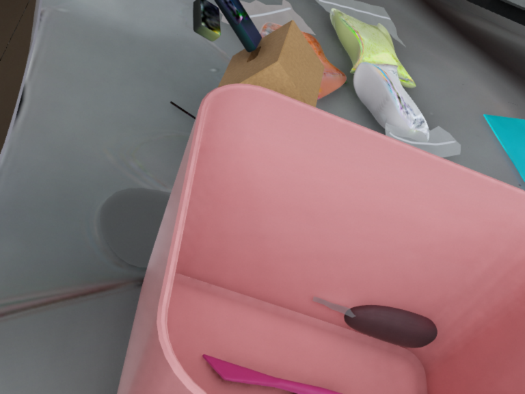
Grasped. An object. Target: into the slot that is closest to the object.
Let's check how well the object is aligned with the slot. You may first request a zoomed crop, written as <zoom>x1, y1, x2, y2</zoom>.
<zoom>210, 0, 310, 100</zoom>
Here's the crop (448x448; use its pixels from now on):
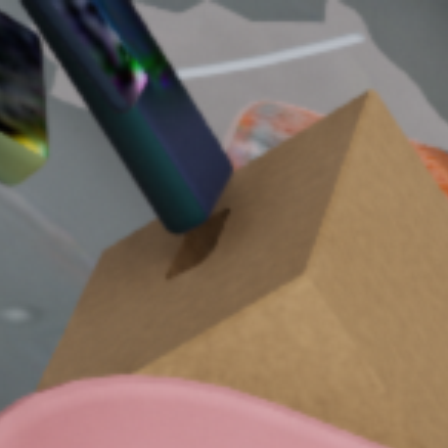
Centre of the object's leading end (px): (206, 208)
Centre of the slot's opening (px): (197, 244)
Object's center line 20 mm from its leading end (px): (111, 55)
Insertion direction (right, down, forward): [0.56, 0.74, 0.37]
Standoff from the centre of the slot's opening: 3 mm
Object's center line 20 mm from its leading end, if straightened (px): (103, 60)
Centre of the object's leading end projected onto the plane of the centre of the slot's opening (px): (221, 229)
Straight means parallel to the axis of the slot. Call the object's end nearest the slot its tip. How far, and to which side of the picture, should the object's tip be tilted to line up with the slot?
3° to the right
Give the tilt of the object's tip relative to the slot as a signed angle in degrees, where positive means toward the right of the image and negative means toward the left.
-3°
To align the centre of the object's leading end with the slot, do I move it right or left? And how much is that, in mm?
Left, 3 mm
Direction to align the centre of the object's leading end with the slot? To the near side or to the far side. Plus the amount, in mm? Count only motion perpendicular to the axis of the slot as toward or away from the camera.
Far side, 1 mm
